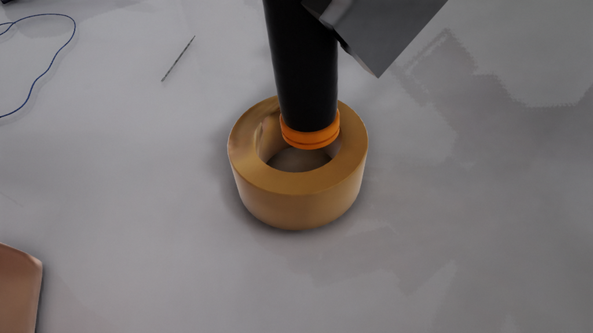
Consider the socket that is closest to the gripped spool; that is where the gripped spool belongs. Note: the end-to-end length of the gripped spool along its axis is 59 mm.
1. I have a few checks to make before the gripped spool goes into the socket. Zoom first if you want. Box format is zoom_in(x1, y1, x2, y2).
zoom_in(170, 0, 420, 250)
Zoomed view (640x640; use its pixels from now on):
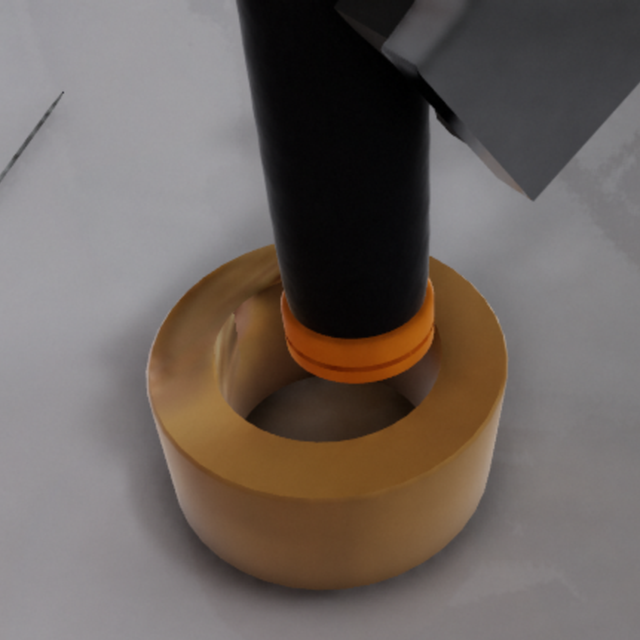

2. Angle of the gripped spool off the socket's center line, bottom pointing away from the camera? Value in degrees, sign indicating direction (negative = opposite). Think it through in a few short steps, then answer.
Bottom at (359, 334)
30 mm back along its center line: (340, 98)
If it were straight, that would be at (362, 108)
The difference has a component of 12.0 px away from the camera
At about 5.89 px/mm, that's 12.0 / 5.89 = 2.0 mm
Its rear end leans asin(2.0 / 30) = 4° that way, so its bottom points towards the camera
Answer: -4

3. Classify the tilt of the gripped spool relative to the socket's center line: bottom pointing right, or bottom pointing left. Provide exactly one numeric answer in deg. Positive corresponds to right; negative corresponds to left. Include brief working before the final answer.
Bottom at (359, 334)
30 mm back along its center line: (340, 98)
If it were straight, that would be at (362, 108)
The difference has a component of 21.3 px left
At about 10.64 px/mm, that's 21.3 / 10.64 = 2.0 mm
Its rear end leans asin(2.0 / 30) = 4° that way, so its bottom points right
Answer: 4
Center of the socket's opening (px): (328, 351)
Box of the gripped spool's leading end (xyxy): [286, 287, 433, 386]
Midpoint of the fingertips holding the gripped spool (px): (354, 28)
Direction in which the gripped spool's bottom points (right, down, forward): [0.09, 0.67, 0.73]
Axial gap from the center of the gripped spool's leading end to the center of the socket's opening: 2.7 mm
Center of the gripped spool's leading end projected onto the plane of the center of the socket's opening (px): (359, 350)
